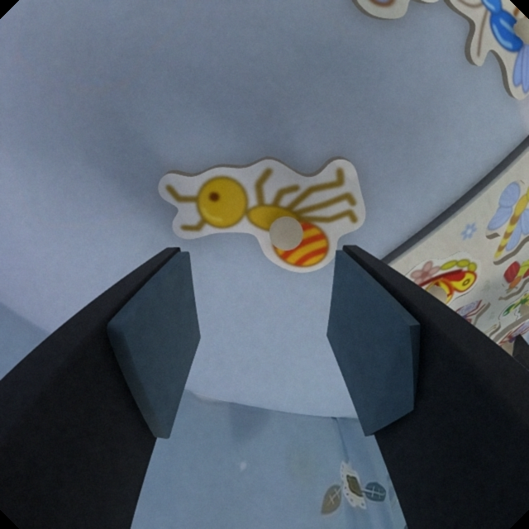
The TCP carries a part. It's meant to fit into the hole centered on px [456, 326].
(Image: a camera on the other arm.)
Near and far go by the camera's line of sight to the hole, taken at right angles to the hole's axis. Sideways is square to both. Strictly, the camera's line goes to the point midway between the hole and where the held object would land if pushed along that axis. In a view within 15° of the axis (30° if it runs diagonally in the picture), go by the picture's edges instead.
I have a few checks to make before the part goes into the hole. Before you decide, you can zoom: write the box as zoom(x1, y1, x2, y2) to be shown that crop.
zoom(319, 180, 529, 390)
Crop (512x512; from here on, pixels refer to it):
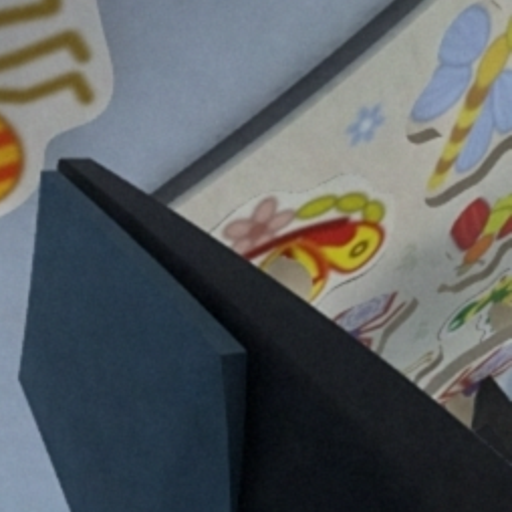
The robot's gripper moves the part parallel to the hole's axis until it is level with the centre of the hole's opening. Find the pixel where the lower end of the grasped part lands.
[396, 298]
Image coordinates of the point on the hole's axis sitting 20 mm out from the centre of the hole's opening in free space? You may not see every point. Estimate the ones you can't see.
[358, 408]
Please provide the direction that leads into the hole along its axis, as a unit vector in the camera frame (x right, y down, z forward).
[-0.02, -0.68, 0.74]
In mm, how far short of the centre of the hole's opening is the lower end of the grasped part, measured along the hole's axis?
35.3 mm
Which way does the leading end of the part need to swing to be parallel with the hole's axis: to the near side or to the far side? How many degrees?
0°
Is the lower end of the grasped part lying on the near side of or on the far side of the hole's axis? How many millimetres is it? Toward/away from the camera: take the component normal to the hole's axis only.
11.9 mm to the near side
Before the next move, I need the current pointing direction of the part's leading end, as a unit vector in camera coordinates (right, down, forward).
[-0.02, -0.69, 0.73]
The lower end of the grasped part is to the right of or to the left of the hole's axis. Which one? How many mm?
27.7 mm right
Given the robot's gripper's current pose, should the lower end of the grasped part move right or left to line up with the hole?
left
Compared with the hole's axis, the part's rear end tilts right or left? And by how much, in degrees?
1° left
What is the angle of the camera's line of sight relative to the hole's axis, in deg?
70
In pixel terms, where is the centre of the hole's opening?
[334, 357]
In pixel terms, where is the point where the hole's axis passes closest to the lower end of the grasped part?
[376, 449]
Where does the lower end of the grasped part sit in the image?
[447, 392]
